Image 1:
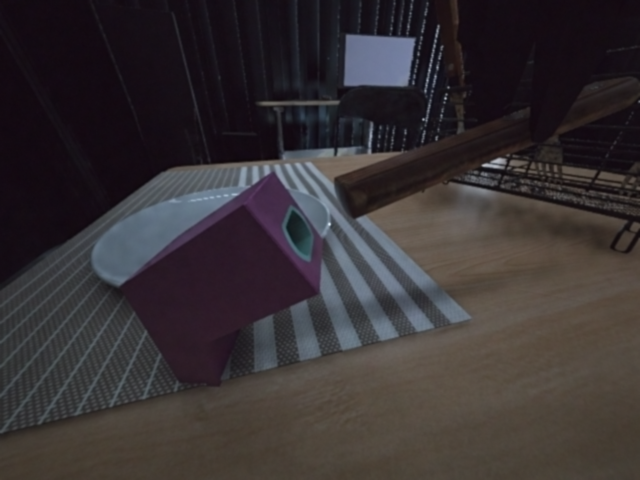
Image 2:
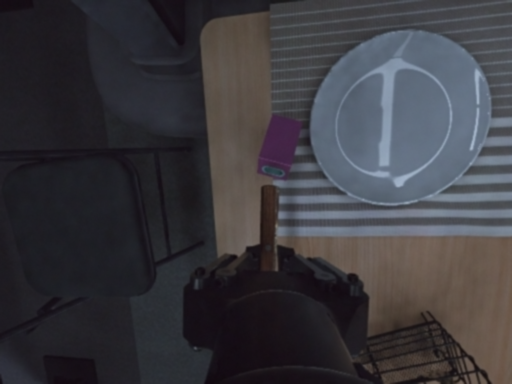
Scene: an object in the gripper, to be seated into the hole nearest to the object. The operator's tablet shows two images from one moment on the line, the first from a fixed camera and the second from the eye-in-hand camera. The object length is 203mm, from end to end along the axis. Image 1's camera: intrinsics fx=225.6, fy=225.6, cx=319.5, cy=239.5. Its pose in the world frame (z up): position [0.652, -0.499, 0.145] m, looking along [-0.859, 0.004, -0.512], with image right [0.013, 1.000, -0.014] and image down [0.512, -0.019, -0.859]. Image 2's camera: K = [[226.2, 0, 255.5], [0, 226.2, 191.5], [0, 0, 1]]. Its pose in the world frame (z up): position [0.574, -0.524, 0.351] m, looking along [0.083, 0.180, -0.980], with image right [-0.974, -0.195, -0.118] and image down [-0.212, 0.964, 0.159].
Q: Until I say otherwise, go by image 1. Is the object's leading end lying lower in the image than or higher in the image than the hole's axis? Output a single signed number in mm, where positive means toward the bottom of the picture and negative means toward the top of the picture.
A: -3

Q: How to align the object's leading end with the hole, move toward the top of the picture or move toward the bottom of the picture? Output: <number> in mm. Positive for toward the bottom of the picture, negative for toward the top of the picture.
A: 3

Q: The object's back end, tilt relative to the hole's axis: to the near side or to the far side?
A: far side

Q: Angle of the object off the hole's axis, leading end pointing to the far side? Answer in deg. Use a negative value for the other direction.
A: -17

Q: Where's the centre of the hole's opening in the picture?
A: (299, 231)

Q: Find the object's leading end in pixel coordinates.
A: (338, 199)

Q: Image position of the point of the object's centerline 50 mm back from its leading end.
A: (477, 147)

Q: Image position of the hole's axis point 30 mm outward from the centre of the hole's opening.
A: (376, 189)

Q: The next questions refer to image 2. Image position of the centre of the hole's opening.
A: (273, 171)

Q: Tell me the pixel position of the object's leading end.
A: (270, 185)

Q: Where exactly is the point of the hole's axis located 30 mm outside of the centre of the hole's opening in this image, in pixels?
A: (266, 196)

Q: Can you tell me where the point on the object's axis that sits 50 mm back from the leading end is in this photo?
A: (268, 233)

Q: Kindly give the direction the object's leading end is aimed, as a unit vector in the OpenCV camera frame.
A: [0.05, -0.99, 0.13]

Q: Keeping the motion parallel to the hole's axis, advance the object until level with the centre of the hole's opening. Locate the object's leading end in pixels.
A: (274, 170)

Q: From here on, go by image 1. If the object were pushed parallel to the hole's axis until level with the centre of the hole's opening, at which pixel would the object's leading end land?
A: (295, 224)

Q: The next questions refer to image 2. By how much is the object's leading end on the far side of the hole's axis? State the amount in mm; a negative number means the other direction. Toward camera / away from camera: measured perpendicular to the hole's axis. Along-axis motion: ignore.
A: -3
